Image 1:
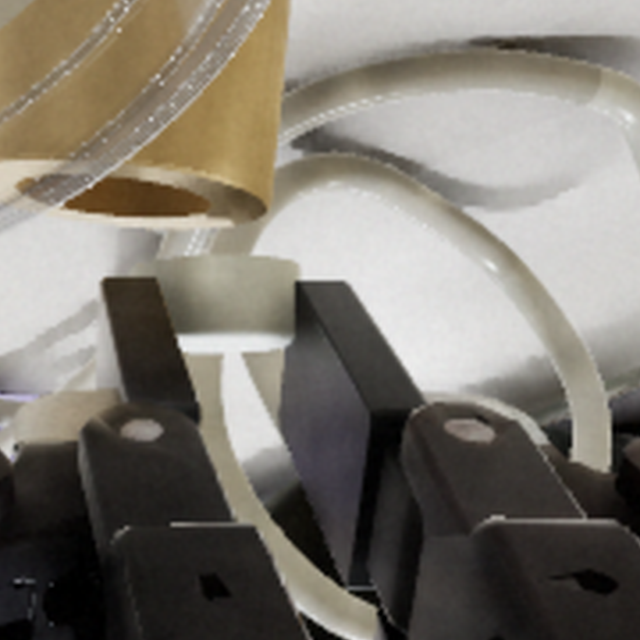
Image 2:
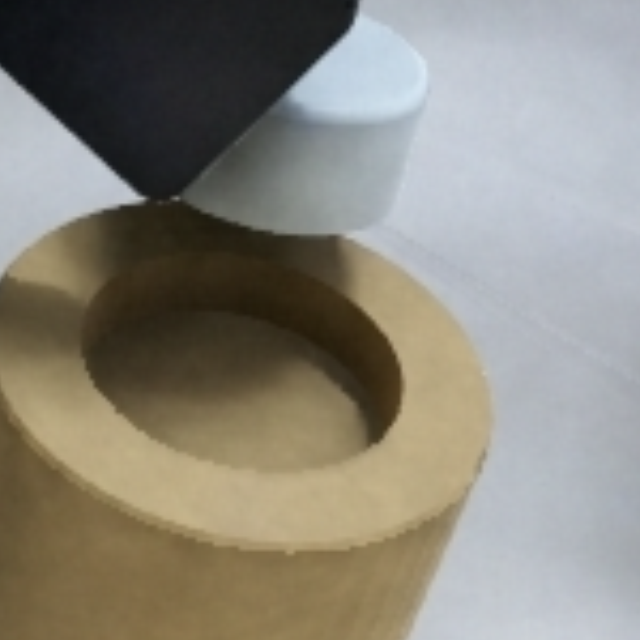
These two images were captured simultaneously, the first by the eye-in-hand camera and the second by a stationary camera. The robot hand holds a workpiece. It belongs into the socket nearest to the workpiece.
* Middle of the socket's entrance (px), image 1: [112, 197]
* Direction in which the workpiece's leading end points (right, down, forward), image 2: [-0.17, 0.71, 0.69]
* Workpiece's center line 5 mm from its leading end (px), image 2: [281, 106]
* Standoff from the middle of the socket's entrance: 0.81 cm
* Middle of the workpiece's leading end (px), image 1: [215, 268]
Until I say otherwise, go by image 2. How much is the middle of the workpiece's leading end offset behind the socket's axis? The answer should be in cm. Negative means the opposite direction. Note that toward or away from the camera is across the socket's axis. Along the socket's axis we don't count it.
1.41
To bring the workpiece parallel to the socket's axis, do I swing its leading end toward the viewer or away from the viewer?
Away
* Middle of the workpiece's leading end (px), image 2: [268, 164]
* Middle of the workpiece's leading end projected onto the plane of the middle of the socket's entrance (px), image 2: [247, 247]
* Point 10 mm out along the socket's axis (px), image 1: [104, 271]
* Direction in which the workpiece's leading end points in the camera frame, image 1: [0.00, -0.99, 0.12]
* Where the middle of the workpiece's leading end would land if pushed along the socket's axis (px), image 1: [221, 207]
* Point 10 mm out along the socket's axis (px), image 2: [271, 252]
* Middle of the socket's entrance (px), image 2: [243, 356]
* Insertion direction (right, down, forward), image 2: [-0.17, 0.62, 0.76]
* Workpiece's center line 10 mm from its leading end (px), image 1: [216, 344]
